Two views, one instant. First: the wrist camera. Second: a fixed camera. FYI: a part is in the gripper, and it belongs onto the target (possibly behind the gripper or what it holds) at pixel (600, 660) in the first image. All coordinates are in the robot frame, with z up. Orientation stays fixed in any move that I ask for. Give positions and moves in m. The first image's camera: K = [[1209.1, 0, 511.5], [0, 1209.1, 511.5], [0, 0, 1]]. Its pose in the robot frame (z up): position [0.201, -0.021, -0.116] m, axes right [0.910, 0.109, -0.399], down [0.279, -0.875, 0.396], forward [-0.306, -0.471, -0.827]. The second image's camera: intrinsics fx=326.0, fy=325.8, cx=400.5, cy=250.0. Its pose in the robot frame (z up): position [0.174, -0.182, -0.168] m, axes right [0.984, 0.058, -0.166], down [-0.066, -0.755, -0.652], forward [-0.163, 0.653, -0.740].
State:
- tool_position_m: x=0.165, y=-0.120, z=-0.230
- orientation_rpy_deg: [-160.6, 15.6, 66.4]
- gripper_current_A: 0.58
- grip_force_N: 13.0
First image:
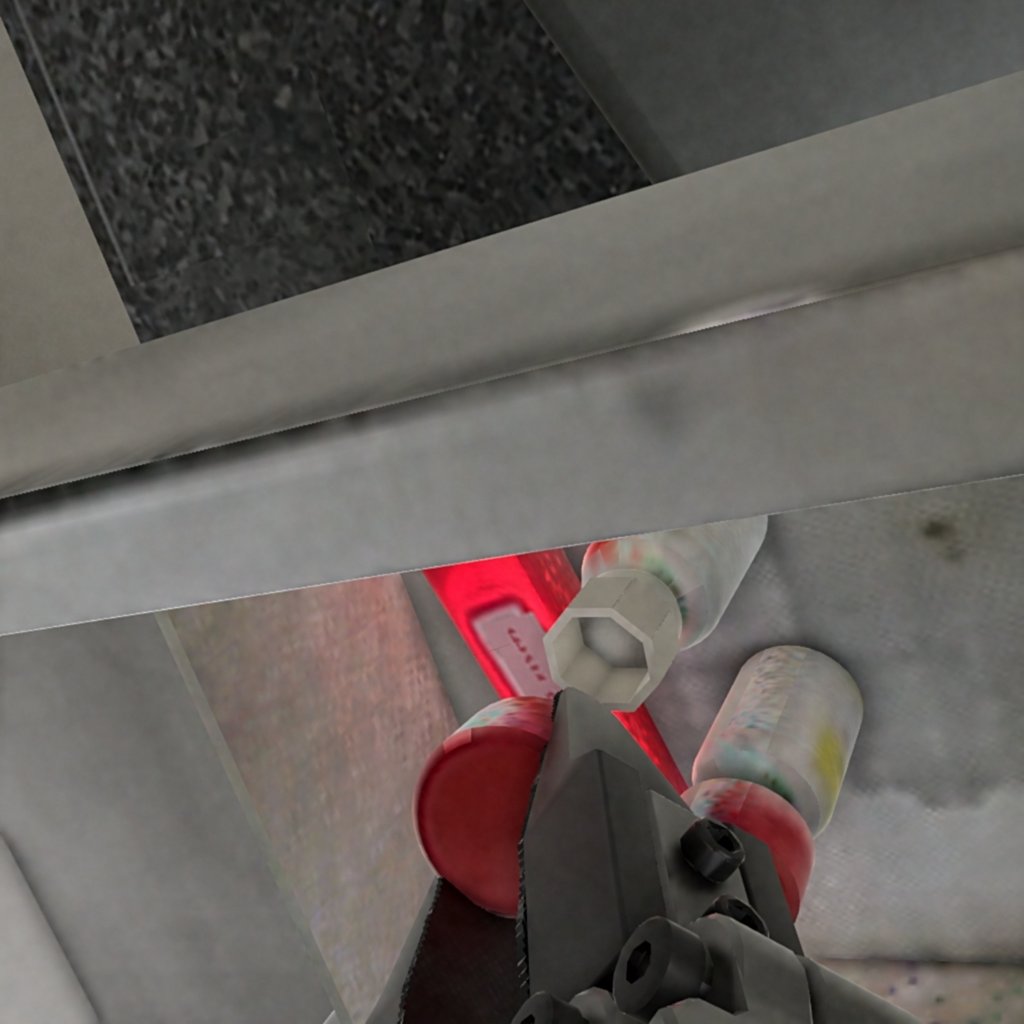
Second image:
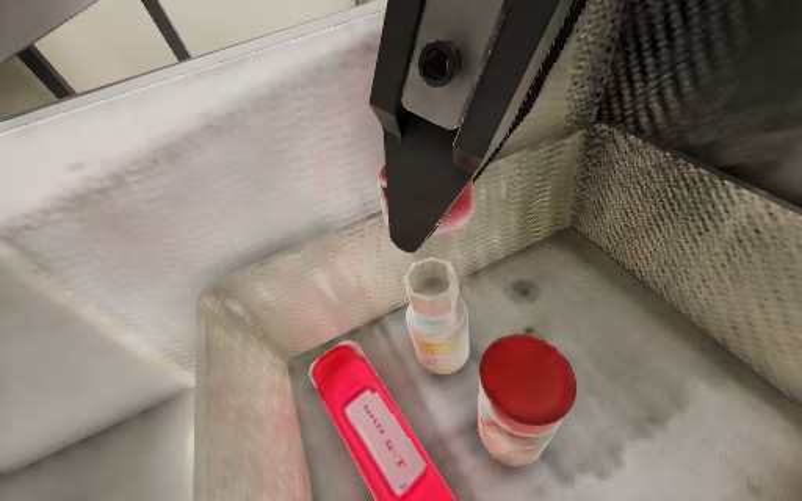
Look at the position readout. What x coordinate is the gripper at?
0.165
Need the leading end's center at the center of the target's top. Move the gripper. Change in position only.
x=-0.002, y=0.001, z=-0.028
